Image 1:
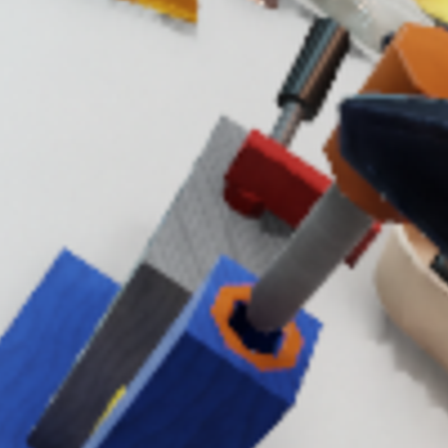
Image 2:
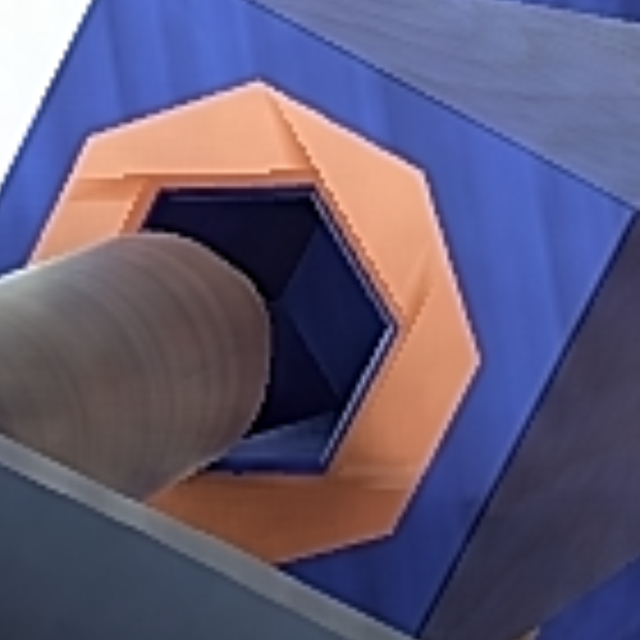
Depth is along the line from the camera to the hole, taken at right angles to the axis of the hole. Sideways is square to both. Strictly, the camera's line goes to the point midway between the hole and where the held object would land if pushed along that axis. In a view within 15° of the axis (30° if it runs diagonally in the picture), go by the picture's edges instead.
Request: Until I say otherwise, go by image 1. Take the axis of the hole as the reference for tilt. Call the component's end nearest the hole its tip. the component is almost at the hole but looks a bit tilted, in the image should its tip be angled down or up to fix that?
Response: its tip should be angled down.

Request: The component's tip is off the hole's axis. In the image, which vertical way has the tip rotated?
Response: Up

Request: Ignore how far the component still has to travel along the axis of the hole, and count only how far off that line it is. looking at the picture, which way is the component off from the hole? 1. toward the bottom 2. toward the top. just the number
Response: 2

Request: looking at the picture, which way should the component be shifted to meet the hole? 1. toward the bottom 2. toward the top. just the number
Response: 1

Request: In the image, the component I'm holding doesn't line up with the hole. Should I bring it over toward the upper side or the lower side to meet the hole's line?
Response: lower

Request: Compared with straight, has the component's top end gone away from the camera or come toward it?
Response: Toward
